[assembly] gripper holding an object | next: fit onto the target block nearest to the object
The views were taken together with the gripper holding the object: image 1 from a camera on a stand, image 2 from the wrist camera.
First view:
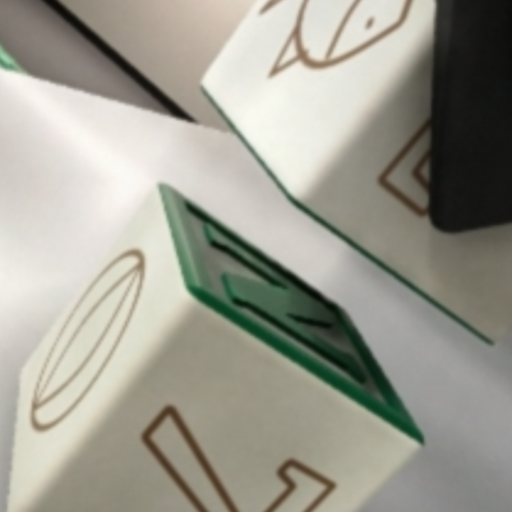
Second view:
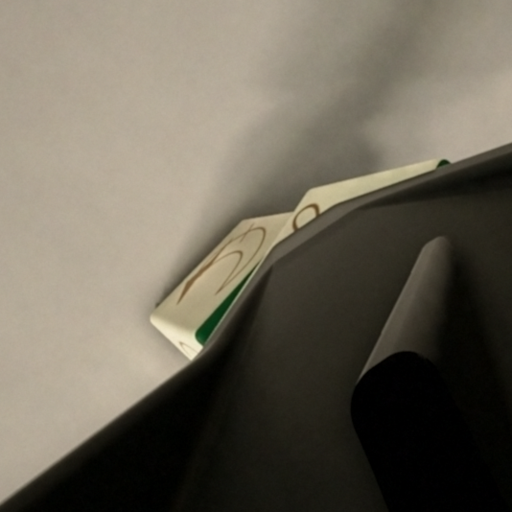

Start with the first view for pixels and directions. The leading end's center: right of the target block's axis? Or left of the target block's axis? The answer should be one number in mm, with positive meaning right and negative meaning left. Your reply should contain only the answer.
-1.5
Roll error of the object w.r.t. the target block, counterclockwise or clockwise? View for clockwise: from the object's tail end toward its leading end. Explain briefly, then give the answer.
Across its leading end, its midline runs from x=233, y=135 to x=428, y=279
Matched to the target block, that would run from x=227, y=127 to x=437, y=289
So it's rolled about 9° counterclockwise
Answer: Counterclockwise
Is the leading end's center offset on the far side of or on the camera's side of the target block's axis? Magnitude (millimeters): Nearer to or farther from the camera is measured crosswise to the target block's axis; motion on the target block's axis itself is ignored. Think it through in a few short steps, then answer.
The first view: leading end at x=340, y=214, target block at x=286, y=300
The second view: leading end at x=327, y=319, target block at x=309, y=326
Let g be the gap along the axis, d the offset away from the first view's camera, and s the offset to the right in the first view
s ≈ -1.5 mm
In the first view it looks 10.1 mm out along the axis: 0.98 g + 0.21 d = 10.1
In the second view it looks -1.7 mm across the axis (down is positive): -0.84 d - 0.55 s = -1.7
Solving: g = 9.7 mm, d = 3.0 mm
Answer: Far side, 3.0 mm
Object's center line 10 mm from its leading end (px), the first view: x=407, y=133
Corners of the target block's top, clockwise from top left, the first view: x=157, y=173, x=348, y=309, x=435, y=447, x=189, y=286
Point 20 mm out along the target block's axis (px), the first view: x=422, y=141
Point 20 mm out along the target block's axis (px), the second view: x=379, y=341
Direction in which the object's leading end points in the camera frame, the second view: [-0.53, 0.08, 0.85]
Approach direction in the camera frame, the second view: [-0.53, 0.08, 0.84]
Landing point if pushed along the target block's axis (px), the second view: x=297, y=314
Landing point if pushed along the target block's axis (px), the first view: x=279, y=287
